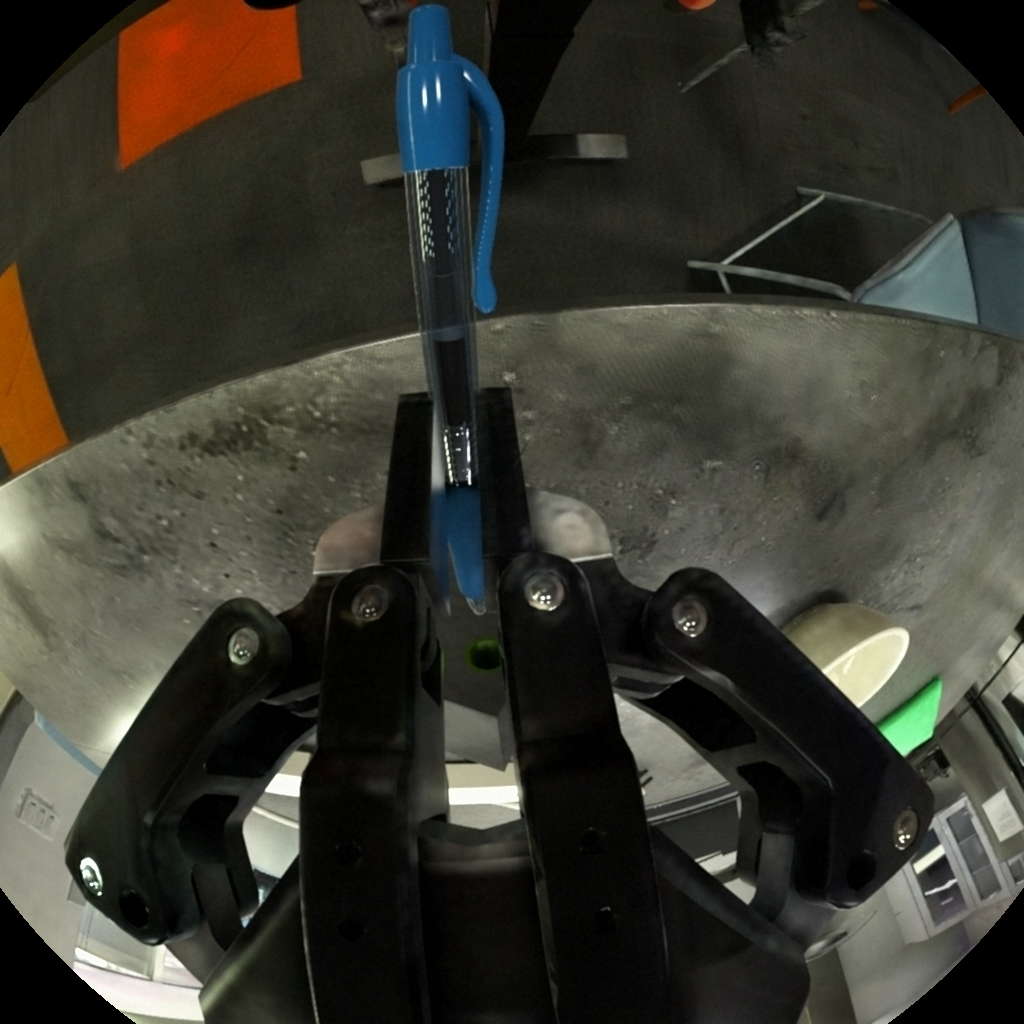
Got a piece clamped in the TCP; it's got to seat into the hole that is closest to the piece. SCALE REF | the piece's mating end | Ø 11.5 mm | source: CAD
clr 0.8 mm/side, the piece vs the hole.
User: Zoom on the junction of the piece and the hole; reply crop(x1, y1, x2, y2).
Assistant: crop(330, 470, 570, 710)
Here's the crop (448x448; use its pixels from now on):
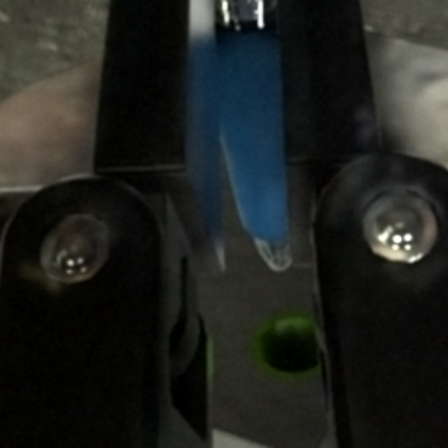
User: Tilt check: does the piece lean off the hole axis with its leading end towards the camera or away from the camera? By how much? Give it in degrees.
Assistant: 11° away
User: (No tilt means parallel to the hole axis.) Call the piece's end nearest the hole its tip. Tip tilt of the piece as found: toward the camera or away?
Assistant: As found, the tip is tilted 11° away from the camera.
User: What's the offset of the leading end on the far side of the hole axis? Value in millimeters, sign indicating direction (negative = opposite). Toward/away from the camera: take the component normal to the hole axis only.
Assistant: -2.6
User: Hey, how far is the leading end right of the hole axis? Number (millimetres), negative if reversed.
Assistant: -0.7
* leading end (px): [280, 264]
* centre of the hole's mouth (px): [294, 344]
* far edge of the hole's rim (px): [291, 318]
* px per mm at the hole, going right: 5.4
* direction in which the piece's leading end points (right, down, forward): [0.01, 0.72, 0.69]
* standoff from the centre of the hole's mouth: 24.1 mm
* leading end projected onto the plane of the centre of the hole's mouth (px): [292, 356]
